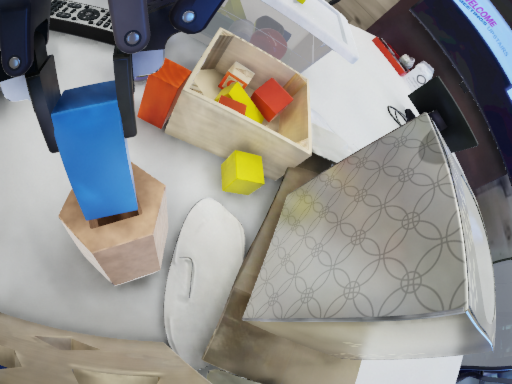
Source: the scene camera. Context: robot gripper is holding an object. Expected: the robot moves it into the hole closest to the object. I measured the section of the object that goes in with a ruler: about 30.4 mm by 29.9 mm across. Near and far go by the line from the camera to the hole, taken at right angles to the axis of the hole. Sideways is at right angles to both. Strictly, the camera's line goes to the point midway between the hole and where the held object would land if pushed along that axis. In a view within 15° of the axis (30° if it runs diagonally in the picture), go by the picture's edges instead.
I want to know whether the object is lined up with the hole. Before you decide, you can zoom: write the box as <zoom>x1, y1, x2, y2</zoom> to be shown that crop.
<zoom>10, 90, 210, 290</zoom>
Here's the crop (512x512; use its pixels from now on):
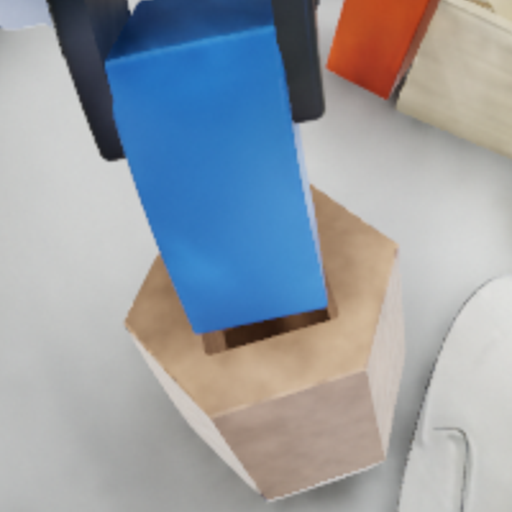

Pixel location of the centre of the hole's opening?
x=258, y=281

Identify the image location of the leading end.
x=258, y=274

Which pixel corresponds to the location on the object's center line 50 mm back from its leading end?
x=206, y=61

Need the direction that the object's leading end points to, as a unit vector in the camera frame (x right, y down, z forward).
[-0.15, 0.74, 0.66]

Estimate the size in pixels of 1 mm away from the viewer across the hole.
3.4

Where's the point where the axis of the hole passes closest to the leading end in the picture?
x=256, y=273

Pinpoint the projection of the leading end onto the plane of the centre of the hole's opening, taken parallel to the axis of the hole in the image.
x=261, y=281

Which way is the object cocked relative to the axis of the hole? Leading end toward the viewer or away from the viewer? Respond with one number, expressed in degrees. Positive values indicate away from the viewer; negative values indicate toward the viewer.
-8.5

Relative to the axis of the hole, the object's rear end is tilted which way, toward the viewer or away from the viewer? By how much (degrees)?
Away, 8.5 deg

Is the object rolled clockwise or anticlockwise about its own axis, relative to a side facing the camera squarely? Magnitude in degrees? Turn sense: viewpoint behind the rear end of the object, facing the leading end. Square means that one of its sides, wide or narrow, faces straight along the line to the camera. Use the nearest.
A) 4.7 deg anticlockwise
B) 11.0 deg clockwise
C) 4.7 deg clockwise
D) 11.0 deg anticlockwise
B

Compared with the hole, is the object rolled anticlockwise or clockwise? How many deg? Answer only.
Clockwise, 7.0 deg

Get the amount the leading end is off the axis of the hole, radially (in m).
0.0005 m
